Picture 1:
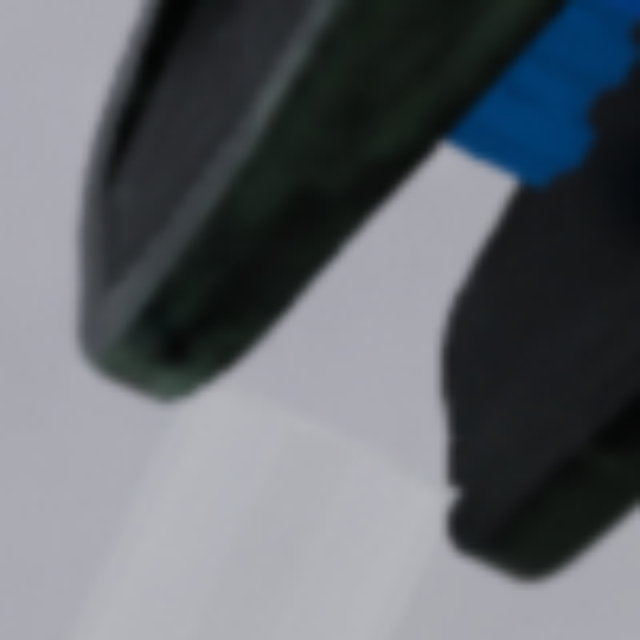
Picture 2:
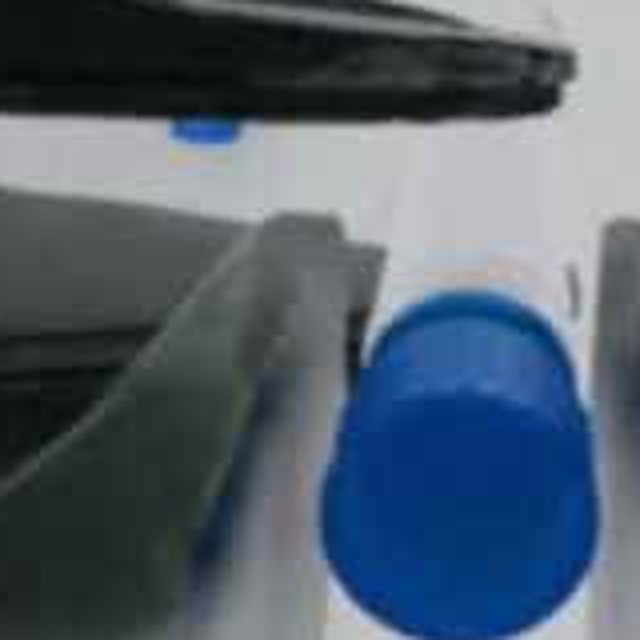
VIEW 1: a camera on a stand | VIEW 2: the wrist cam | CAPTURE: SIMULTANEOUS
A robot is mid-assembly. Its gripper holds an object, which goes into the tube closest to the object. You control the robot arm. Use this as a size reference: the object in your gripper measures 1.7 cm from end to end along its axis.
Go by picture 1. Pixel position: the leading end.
[446, 136]

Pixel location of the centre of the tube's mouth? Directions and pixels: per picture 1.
[327, 431]

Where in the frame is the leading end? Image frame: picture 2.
[470, 378]

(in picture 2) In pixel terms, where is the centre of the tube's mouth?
[469, 360]

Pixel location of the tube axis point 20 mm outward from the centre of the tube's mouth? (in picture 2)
[460, 464]

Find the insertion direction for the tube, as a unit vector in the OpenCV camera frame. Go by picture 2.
[0.01, -0.14, 0.99]

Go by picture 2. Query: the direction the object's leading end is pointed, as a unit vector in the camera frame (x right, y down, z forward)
[0.03, -0.27, 0.96]

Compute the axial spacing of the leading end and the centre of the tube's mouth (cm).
1.3 cm

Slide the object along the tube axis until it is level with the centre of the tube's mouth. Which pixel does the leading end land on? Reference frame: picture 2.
[475, 316]

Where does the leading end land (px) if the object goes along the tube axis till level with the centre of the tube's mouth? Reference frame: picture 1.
[310, 424]

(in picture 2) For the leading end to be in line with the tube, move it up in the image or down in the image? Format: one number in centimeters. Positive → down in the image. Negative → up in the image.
0.3

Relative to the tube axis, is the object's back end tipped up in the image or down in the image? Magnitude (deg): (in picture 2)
down, 7.5°

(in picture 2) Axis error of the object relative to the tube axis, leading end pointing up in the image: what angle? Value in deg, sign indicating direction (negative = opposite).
7.5

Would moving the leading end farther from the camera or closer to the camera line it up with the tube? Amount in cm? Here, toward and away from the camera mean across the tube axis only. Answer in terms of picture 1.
closer, 0.2 cm
